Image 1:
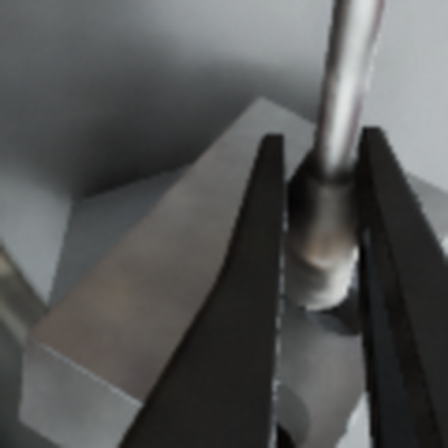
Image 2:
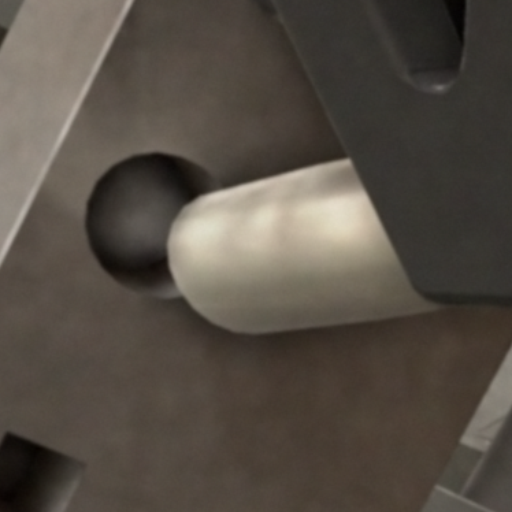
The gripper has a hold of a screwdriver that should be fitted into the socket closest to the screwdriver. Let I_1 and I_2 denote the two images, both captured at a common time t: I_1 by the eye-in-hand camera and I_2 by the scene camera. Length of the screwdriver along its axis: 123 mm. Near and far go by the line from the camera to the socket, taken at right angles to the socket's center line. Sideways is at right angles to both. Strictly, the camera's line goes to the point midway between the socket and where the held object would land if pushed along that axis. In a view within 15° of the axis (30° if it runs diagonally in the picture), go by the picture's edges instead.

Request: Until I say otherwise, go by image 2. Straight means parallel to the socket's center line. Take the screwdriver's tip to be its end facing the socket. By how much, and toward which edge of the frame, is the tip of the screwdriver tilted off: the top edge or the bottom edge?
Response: 21° toward the bottom edge
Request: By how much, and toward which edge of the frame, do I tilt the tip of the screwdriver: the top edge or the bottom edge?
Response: 21° toward the top edge
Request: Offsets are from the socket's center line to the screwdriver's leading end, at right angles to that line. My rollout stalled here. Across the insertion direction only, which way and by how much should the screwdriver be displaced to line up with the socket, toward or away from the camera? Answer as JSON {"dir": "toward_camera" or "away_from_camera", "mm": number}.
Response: {"dir": "toward_camera", "mm": 6.6}
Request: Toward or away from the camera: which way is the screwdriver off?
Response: Away from the camera
